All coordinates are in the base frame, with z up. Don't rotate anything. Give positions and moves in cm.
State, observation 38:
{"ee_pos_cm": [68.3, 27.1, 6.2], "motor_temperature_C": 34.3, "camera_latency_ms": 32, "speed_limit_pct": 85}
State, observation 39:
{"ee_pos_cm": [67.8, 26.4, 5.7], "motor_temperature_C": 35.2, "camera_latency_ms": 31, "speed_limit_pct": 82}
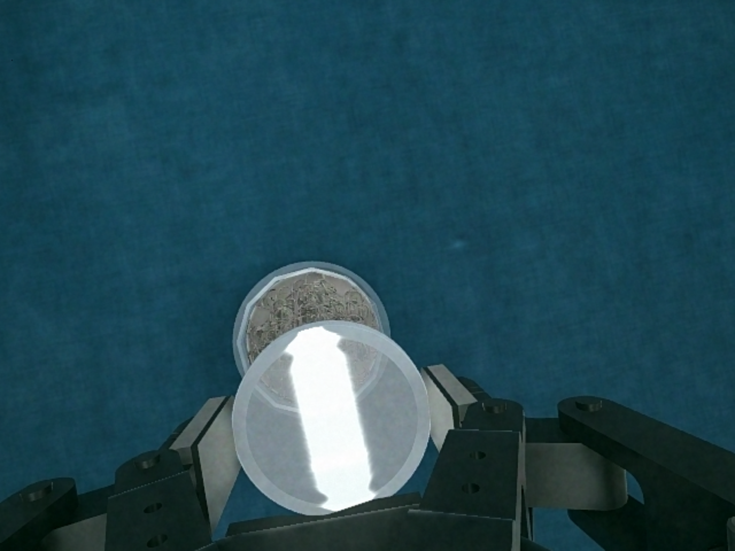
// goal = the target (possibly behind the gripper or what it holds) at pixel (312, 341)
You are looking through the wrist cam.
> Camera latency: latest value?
31 ms
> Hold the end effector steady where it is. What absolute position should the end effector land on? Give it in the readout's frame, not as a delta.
[67.8, 26.4, 5.7]
